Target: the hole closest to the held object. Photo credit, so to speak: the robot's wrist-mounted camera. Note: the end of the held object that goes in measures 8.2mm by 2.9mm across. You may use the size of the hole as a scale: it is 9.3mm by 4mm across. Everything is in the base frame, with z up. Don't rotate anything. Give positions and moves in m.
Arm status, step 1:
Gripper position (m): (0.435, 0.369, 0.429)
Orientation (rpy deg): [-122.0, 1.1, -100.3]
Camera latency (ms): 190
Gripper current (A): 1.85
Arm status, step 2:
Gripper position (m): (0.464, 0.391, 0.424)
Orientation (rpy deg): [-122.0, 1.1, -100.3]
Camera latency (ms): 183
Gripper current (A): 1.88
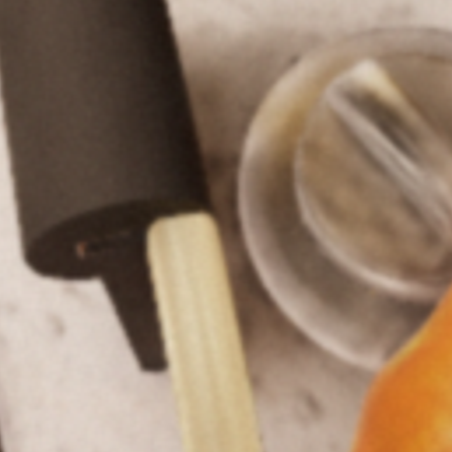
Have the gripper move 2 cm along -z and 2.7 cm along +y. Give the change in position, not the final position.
(0.000, 0.027, -0.020)
